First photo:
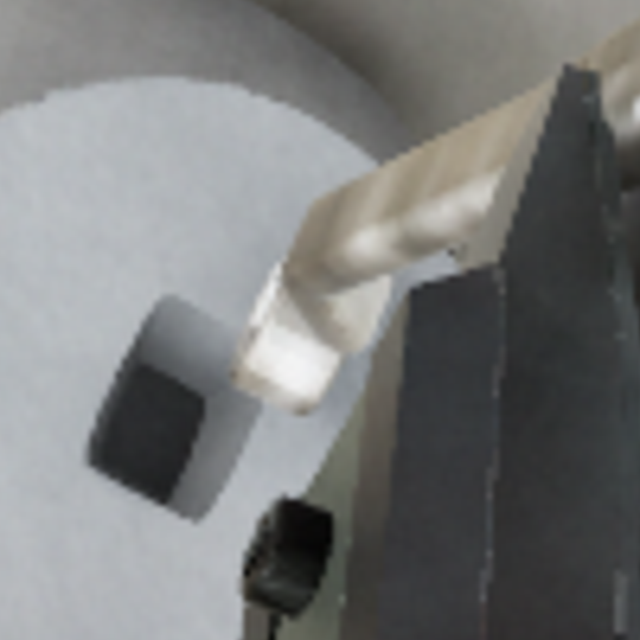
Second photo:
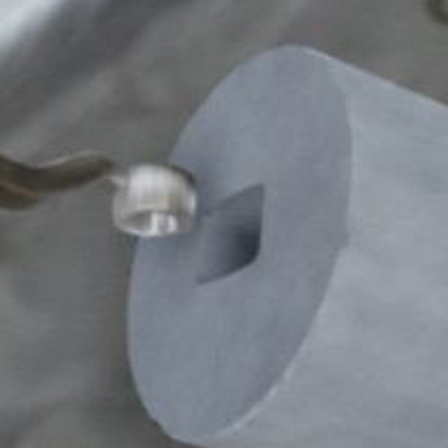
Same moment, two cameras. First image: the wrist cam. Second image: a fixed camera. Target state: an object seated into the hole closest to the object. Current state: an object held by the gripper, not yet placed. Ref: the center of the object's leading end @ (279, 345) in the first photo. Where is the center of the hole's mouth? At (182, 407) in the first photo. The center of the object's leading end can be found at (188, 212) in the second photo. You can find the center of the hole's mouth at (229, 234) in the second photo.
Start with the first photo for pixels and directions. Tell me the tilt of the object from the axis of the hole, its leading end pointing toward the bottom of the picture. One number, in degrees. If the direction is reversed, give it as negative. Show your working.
Leading end at (279, 345)
30 mm back along its center line: (406, 289)
If it were straight, that would be at (418, 256)
The difference has a component of 34.3 px toward the bottom of the picture
At about 14.1 px/mm, that's 34.3 / 14.1 = 2.4 mm
Its back end leans asin(2.4 / 30) = 5° that way, so its leading end points toward the top of the picture
Answer: -5
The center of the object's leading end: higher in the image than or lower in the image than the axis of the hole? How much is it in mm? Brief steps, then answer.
Leading end at (279, 345), hole at (182, 407)
Gap along the axis ≈ 2.5 mm
Pushed straight in, it lands at (269, 352)
Its miss has a component of 62.6 px toward the top of the picture
Scale that way ≈ 12.94 px/mm
Offset = 62.6 / 12.94 = 4.8 mm
Answer: 4.8 mm higher
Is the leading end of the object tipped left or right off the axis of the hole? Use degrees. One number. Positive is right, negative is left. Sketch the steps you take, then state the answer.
Leading end at (279, 345)
30 mm back along its center line: (406, 289)
If it were straight, that would be at (418, 256)
The difference has a component of 10.7 px left
At about 13.45 px/mm, that's 10.7 / 13.45 = 0.8 mm
Its back end leans asin(0.8 / 30) = 2° that way, so its leading end points right
Answer: +2
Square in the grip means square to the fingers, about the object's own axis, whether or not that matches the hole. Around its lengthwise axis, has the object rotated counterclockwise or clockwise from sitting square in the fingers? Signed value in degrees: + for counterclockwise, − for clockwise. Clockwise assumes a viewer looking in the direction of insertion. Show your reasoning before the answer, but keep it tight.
Across its leading end, its midline runs from (240, 325) to (318, 365)
Square in the fingers, that would run from (239, 329) to (319, 361)
So it's rolled about 6° clockwise
Answer: -6
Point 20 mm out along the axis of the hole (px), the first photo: (265, 353)
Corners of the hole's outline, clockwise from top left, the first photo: (158, 286), (286, 357), (206, 531), (74, 459)
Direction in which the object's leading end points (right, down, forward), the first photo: [-0.36, 0.30, 0.88]
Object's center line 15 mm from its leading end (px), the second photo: (97, 174)
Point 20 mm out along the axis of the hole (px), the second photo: (97, 187)
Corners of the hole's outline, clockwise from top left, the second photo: (203, 209), (265, 177), (258, 262), (194, 290)
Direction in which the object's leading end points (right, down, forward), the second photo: [0.82, 0.41, 0.41]
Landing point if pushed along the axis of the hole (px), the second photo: (203, 218)
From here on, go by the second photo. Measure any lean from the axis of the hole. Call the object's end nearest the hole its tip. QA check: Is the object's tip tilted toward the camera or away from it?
The tip is tilted 4° away from the camera.
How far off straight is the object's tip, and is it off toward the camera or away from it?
4°, away from the camera
